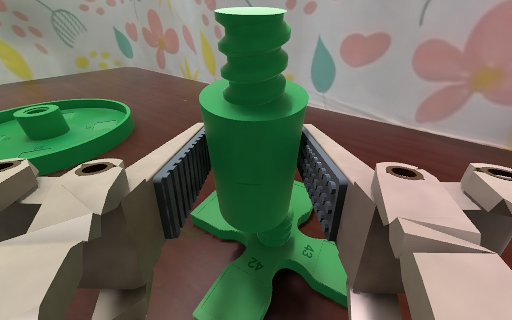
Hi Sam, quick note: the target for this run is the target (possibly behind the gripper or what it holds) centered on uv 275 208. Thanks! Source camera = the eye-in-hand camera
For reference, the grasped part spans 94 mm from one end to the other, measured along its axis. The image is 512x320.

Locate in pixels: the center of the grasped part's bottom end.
(254, 200)
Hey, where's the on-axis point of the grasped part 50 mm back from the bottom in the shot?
(254, 130)
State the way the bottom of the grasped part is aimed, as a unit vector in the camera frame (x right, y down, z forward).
[0.00, 0.75, 0.66]
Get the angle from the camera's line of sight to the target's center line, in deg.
43°
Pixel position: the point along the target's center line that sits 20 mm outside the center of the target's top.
(278, 185)
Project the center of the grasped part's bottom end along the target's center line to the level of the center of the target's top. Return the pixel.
(254, 213)
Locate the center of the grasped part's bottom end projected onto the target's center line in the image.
(277, 195)
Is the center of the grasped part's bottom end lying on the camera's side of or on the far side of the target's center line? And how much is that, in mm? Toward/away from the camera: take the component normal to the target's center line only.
Camera's side, 6 mm
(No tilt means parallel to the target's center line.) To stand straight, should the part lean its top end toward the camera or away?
away
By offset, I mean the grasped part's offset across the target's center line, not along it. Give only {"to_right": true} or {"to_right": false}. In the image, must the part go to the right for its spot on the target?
{"to_right": true}
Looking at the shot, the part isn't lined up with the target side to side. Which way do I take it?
Right
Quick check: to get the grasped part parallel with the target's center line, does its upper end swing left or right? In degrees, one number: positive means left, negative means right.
0
